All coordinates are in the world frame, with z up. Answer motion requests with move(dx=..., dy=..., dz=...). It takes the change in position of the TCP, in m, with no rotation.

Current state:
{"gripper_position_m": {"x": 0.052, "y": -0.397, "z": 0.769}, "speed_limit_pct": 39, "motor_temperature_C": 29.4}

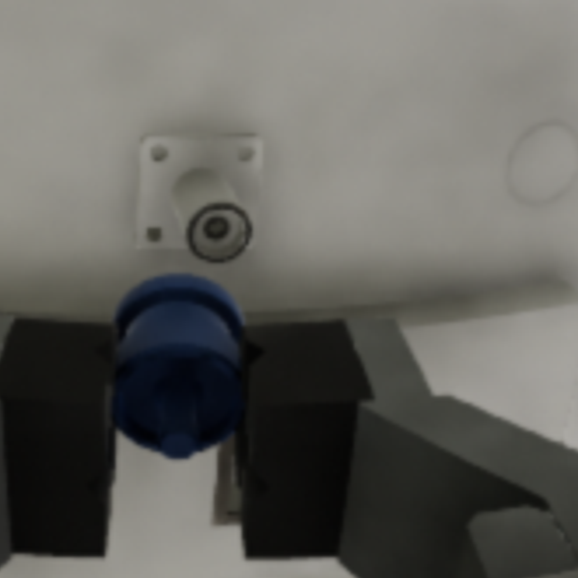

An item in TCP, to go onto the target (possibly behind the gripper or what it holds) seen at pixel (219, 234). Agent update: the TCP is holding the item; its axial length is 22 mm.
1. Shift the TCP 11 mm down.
move(dx=0.000, dy=0.000, dz=-0.011)
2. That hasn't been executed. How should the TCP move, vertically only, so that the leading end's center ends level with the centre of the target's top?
move(dx=0.000, dy=0.000, dz=-0.017)
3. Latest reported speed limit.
39%
